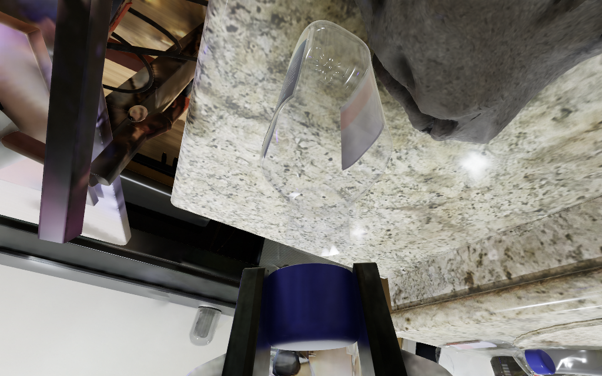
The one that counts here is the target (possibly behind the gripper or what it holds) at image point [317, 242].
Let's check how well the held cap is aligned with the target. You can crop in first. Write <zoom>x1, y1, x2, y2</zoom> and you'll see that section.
<zoom>200, 186, 390, 376</zoom>
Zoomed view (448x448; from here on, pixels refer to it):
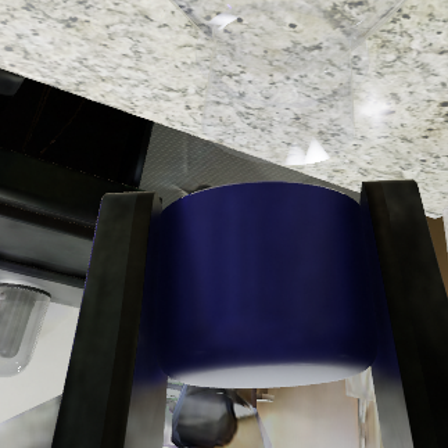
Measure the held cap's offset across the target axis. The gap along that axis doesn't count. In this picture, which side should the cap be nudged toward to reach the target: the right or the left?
It should be nudged toward the right.
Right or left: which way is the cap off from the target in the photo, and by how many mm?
Left, 1.7 mm
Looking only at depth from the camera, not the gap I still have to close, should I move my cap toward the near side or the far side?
Toward the near side.
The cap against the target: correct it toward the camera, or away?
toward the camera
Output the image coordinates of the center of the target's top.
(276, 131)
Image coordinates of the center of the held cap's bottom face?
(259, 220)
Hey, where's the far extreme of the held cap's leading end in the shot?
(258, 251)
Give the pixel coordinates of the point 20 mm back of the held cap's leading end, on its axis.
(268, 377)
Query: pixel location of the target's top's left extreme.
(200, 124)
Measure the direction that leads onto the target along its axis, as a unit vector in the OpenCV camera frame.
[0.10, -0.75, 0.65]
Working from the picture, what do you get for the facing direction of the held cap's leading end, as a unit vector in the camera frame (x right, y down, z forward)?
[-0.03, -0.76, 0.65]
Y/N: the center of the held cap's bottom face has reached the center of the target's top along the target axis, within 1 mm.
no
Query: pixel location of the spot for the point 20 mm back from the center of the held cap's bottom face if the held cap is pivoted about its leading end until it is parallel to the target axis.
(247, 376)
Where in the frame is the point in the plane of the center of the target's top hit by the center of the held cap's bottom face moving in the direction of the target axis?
(266, 138)
